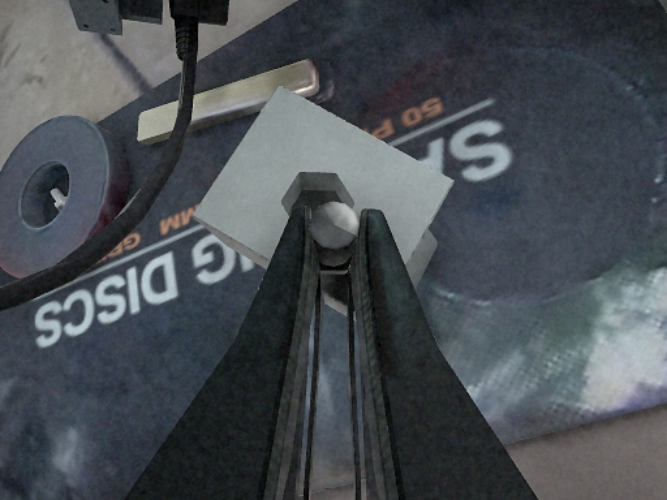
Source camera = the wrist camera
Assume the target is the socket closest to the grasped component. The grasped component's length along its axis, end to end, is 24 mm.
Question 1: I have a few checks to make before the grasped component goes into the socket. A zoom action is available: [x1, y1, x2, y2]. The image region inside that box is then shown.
[200, 100, 460, 360]
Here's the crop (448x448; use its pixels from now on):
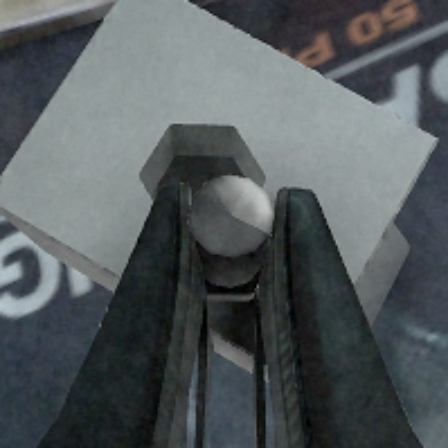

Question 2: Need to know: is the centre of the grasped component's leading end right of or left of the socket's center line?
right

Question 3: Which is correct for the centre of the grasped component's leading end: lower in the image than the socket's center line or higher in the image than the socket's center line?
lower

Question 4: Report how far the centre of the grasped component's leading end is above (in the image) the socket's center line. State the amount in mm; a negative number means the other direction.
-12

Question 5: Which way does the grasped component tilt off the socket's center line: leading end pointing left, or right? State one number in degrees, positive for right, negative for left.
0

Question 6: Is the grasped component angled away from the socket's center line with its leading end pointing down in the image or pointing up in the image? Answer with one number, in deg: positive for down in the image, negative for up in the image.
2
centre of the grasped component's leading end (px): (227, 262)
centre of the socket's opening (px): (202, 177)
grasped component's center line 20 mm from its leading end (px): (231, 225)
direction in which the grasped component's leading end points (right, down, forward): [-0.02, 0.20, 0.98]
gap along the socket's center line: 2 mm
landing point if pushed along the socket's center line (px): (227, 265)
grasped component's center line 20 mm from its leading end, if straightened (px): (230, 230)
